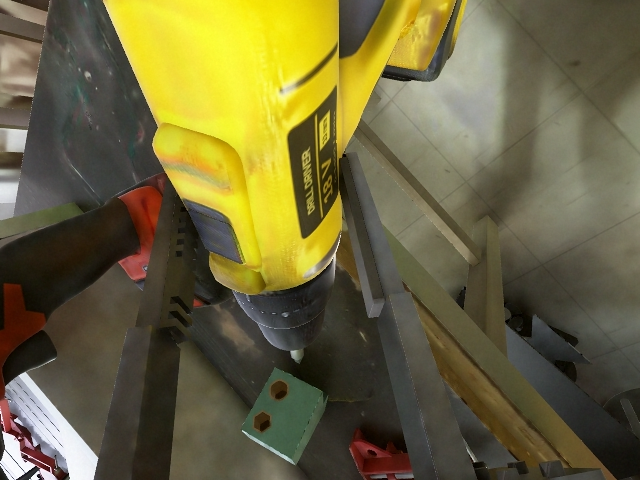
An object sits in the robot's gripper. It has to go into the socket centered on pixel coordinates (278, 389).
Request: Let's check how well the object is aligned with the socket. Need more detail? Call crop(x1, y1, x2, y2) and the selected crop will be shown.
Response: crop(260, 330, 360, 430)
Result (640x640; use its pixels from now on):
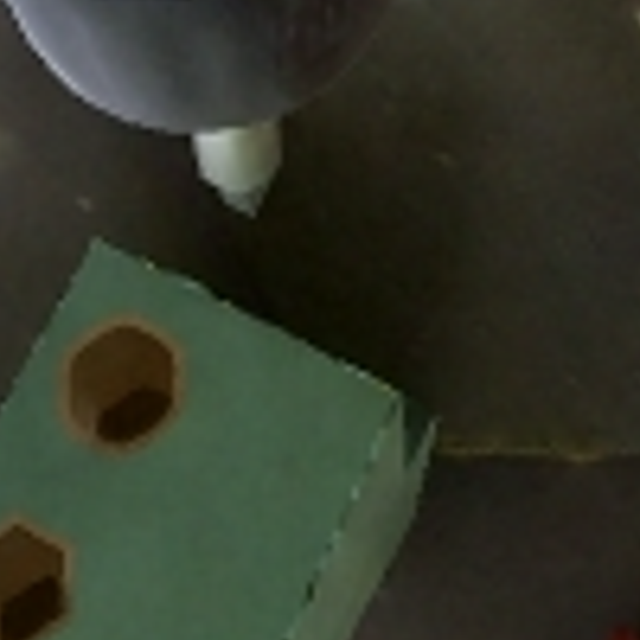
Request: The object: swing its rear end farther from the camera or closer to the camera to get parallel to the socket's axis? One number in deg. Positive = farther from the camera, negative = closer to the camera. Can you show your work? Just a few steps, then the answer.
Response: If it were straight, the object would be seen about 19° from end-on
It's seen about 19° from end-on
Its rear end leans 19 - 19 = 0°
Answer: 0
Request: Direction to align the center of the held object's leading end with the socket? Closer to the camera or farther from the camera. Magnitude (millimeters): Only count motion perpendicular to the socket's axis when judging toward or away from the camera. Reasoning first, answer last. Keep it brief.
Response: Leading end at (250, 208), socket at (121, 383)
Gap along the axis ≈ 26.8 mm
Pushed straight in, it lands at (262, 279)
Its miss has a component of 51.5 px farther from the camera
Scale that way ≈ 7.96 px/mm
Offset = 51.5 / 7.96 = 6.5 mm
Answer: closer, 6.5 mm
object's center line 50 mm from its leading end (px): (216, 40)
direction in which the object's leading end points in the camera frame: [0.02, 0.63, 0.78]
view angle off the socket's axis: 16°
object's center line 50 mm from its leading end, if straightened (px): (220, 41)
